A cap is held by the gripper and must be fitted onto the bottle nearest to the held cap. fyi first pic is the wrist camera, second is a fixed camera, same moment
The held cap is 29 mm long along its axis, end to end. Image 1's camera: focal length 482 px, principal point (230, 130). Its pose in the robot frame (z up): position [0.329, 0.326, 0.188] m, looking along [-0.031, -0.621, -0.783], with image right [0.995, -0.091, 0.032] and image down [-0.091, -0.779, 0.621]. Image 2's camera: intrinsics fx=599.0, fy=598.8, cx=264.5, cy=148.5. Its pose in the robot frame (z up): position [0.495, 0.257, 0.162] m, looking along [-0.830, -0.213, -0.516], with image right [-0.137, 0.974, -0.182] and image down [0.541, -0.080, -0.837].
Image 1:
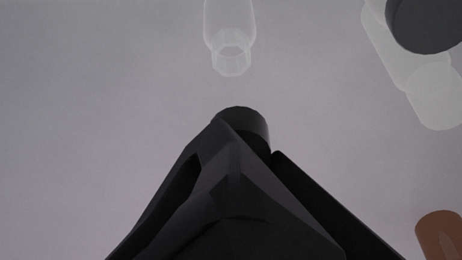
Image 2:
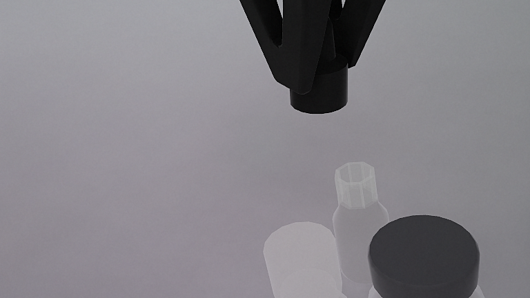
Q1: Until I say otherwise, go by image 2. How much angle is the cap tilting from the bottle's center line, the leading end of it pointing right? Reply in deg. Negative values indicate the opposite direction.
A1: -6

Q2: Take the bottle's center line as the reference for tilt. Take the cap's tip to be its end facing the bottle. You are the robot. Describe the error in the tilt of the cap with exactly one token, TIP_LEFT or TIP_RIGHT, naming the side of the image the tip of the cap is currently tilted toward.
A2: TIP_LEFT

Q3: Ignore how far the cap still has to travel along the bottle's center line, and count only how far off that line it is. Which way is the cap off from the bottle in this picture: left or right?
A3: left

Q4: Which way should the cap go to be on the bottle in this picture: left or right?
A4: right

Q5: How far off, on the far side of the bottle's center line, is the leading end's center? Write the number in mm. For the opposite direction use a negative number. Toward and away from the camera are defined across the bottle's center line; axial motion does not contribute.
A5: 1
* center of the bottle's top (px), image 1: (231, 60)
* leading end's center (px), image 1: (238, 132)
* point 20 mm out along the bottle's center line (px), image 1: (233, 93)
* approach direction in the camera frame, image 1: [-0.03, -0.62, 0.78]
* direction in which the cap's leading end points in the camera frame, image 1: [-0.01, -0.54, 0.84]
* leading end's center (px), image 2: (318, 100)
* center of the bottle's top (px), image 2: (354, 172)
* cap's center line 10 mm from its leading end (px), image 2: (317, 71)
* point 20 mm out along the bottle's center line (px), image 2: (347, 122)
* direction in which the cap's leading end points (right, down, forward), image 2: [0.08, 0.85, 0.52]
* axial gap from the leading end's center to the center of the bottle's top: 29 mm
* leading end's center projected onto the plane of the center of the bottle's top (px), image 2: (330, 175)
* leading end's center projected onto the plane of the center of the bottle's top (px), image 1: (234, 80)
